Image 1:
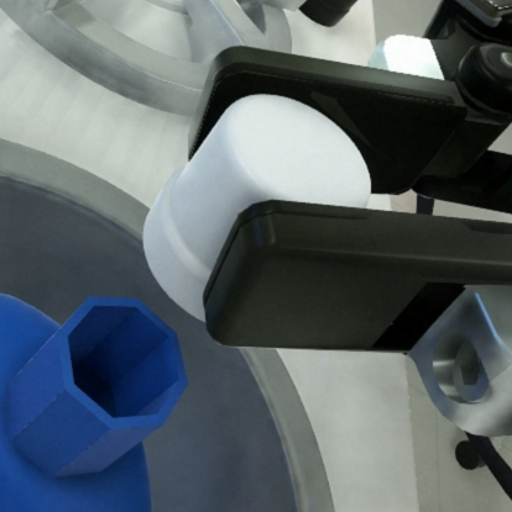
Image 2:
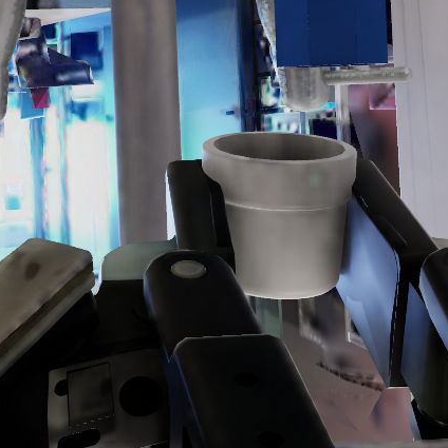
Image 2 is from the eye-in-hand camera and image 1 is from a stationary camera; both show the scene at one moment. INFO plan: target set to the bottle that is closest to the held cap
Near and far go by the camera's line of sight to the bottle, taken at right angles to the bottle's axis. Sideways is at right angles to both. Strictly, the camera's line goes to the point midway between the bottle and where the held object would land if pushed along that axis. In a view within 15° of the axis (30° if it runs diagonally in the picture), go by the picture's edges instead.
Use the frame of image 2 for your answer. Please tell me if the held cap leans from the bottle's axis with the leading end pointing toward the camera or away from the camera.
Toward

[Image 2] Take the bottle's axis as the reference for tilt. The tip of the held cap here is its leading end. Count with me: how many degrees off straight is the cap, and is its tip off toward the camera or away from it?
8.5 degrees, toward the camera.

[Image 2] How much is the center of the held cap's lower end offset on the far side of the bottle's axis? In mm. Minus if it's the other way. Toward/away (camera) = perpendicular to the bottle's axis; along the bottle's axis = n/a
-11.3

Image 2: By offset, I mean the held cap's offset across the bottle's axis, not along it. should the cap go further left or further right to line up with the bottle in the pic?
further right

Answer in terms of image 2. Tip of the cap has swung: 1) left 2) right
2

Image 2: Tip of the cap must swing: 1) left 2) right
1
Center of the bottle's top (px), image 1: [125, 358]
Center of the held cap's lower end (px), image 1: [225, 255]
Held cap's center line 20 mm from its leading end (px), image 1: [290, 165]
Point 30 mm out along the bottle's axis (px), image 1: [251, 247]
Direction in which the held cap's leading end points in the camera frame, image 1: [-0.45, 0.66, 0.60]
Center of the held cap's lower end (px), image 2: [278, 145]
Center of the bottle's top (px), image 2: [330, 66]
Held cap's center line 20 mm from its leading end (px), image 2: [274, 261]
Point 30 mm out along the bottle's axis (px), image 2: [339, 236]
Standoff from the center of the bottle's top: 13.1 mm
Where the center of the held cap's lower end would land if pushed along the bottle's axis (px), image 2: [274, 67]
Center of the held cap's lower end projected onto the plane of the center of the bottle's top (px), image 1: [178, 298]
